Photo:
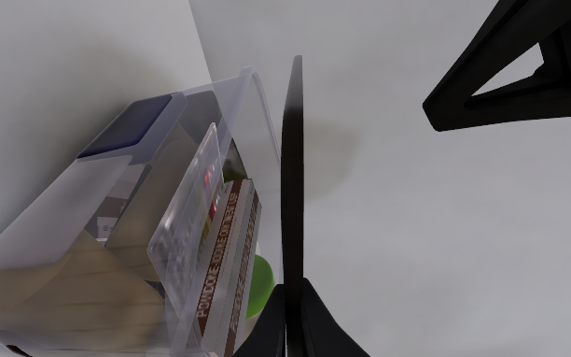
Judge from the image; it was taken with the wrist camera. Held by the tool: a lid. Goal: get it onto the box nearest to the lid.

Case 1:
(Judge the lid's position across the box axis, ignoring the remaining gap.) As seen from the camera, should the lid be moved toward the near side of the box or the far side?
near
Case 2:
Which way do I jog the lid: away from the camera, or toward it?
toward
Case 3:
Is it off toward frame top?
Yes
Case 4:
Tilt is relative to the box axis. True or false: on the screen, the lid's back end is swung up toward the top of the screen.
False
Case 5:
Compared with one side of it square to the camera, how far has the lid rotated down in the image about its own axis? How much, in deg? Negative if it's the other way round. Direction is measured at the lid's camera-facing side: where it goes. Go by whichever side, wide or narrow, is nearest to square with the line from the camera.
31
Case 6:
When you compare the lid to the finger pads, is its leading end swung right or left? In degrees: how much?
left, 87 deg
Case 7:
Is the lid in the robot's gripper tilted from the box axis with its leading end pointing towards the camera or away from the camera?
towards
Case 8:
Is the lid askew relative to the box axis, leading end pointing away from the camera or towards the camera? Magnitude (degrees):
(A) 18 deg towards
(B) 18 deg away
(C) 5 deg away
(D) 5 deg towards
D
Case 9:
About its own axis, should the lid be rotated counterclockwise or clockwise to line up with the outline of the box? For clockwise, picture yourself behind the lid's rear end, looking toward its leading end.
counterclockwise
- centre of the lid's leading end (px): (292, 179)
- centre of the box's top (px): (267, 208)
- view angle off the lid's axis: 88 deg
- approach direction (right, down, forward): [-0.98, 0.14, 0.13]
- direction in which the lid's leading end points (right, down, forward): [-1.00, 0.00, 0.05]
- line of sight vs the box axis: 77 deg
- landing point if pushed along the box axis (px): (267, 182)
